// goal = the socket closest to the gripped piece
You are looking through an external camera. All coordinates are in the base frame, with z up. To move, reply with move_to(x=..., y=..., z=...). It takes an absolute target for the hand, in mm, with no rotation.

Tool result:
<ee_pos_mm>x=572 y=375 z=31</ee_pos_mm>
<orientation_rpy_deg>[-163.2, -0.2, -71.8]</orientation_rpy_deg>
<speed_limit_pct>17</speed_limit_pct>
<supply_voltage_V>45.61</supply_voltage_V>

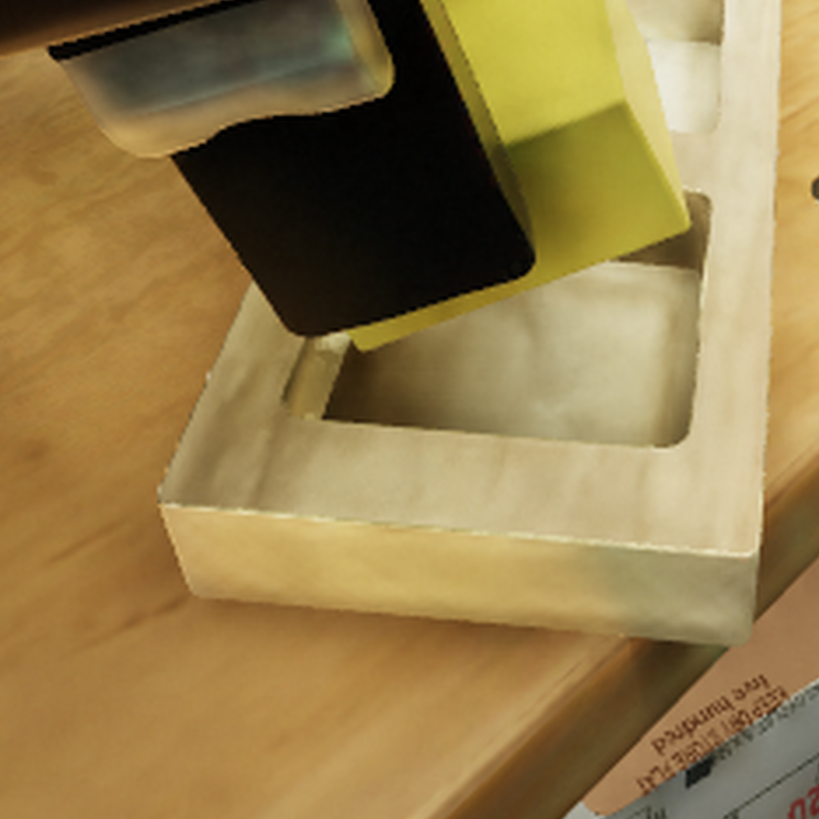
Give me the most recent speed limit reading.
17%
